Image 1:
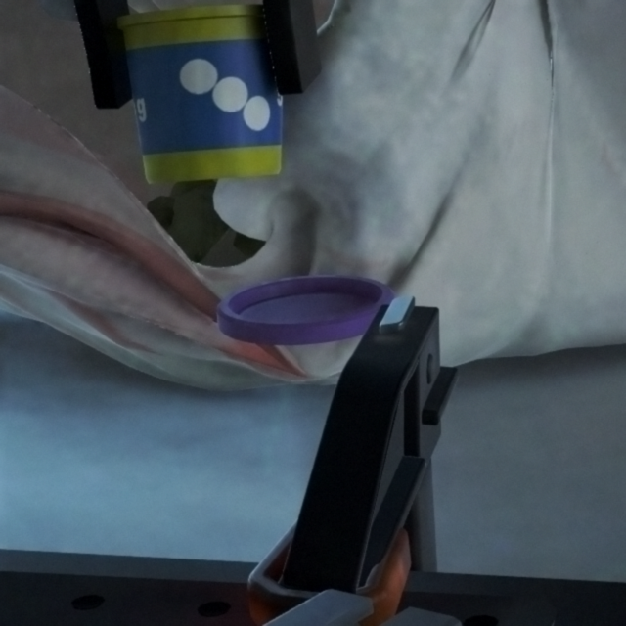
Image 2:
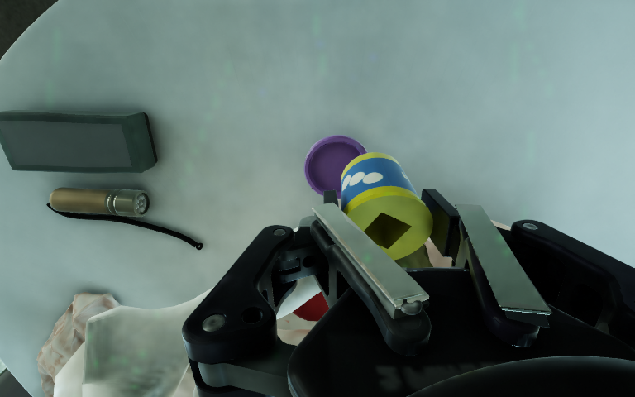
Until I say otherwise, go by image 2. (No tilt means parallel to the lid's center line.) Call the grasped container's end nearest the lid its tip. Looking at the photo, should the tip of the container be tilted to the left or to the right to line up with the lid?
To the right.

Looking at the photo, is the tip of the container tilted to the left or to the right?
To the left.

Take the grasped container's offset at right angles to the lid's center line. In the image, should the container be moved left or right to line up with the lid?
Left

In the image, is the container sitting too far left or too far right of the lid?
Right

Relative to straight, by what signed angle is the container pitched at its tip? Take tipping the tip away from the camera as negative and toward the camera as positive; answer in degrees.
+13°

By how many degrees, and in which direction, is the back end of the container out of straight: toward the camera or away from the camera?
13°, away from the camera

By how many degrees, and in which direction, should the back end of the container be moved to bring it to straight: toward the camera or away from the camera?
13°, toward the camera

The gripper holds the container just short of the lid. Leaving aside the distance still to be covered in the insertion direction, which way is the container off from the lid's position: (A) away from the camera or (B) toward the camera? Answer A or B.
B

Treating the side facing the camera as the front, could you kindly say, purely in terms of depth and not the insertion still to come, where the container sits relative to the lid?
In front of it
